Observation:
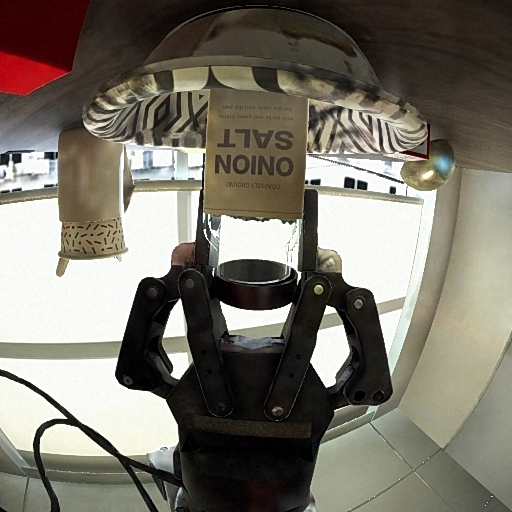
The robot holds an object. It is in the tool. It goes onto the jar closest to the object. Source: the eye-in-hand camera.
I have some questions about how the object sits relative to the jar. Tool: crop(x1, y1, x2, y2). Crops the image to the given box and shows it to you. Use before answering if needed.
crop(170, 200, 340, 370)
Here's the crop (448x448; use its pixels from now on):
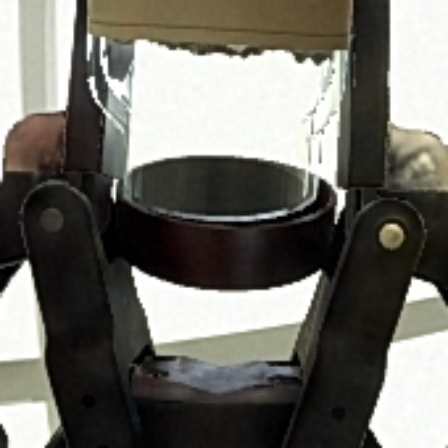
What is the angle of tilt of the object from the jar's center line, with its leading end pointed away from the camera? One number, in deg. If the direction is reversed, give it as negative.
0.0
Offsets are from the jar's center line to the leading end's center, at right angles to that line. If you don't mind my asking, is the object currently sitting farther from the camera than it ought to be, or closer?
farther
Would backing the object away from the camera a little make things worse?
Yes
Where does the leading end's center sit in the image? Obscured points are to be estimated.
(226, 186)
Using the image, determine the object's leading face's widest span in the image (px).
221
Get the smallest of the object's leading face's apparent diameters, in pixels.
74
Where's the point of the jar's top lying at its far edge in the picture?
(218, 154)
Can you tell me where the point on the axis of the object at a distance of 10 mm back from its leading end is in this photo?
(224, 232)
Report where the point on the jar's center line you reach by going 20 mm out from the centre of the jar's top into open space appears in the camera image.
(211, 277)
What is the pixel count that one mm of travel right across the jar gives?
5.3
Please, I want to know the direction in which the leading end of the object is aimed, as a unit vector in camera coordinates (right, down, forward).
[0.05, -0.96, -0.27]
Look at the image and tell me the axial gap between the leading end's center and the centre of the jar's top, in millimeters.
2.4
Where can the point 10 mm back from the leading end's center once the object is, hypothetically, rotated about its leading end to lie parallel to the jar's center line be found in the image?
(224, 232)
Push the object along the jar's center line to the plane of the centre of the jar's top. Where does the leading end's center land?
(227, 174)
